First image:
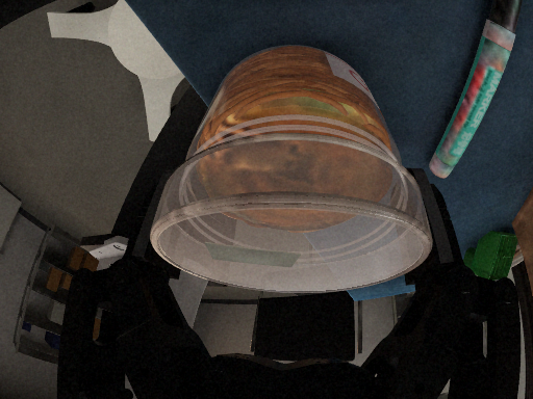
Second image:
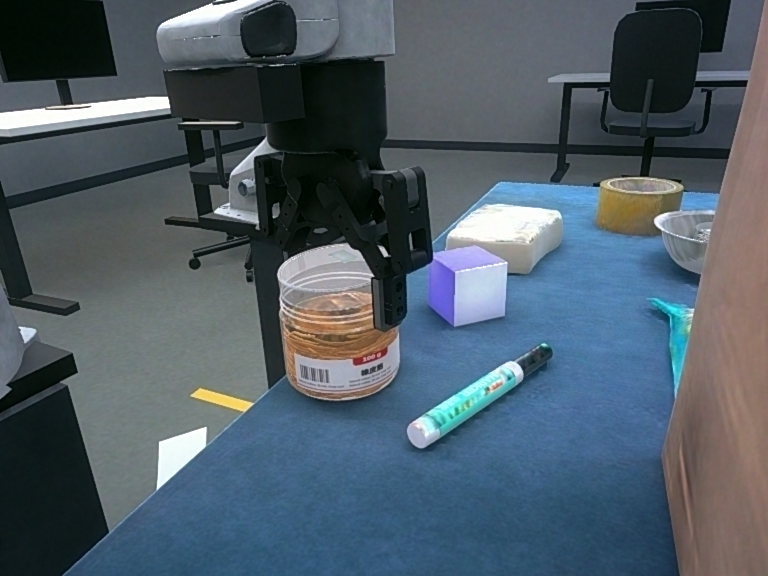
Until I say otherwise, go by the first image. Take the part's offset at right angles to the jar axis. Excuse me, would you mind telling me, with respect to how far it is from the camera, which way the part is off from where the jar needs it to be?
Too near the camera
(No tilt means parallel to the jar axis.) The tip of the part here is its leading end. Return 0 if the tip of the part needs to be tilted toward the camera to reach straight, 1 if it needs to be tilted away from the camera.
1
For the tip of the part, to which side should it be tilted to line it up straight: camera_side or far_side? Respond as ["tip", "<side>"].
["tip", "far_side"]
